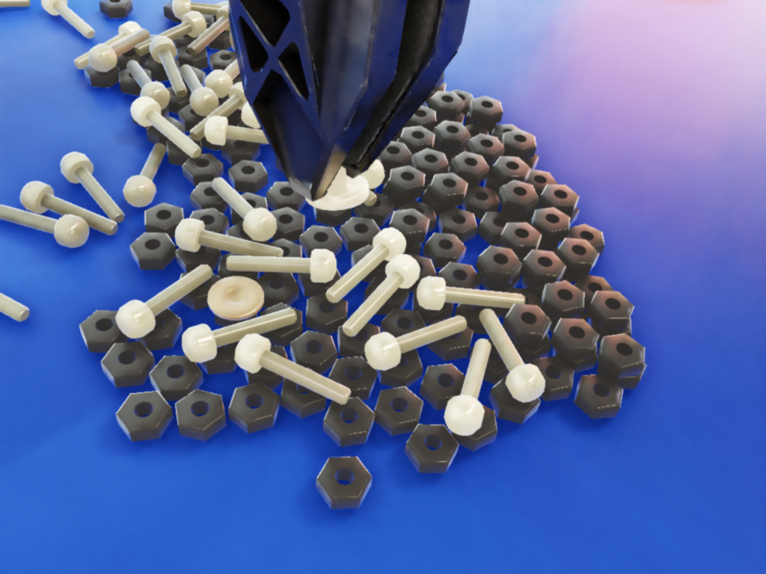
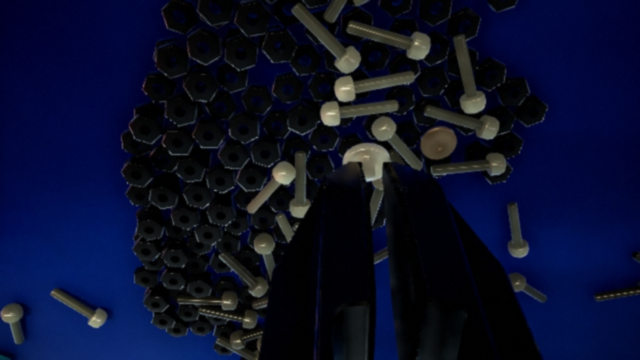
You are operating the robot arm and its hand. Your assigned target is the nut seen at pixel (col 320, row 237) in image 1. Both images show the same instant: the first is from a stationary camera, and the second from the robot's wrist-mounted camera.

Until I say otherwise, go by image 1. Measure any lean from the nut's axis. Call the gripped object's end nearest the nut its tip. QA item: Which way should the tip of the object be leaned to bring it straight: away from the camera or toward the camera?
The tip should be leaned 11.4° away from the camera.

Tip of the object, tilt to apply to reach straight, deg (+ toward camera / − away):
-11.4°

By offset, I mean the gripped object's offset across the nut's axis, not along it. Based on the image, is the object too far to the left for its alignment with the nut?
No

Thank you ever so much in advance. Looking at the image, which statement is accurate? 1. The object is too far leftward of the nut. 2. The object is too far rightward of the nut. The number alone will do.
2

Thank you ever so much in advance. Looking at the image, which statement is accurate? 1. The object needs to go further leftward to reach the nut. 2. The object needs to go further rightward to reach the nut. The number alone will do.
1

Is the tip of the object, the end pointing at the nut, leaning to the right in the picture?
Yes

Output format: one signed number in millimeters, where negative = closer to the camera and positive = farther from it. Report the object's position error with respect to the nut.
-4.7

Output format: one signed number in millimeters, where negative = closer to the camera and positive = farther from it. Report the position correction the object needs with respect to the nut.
4.7
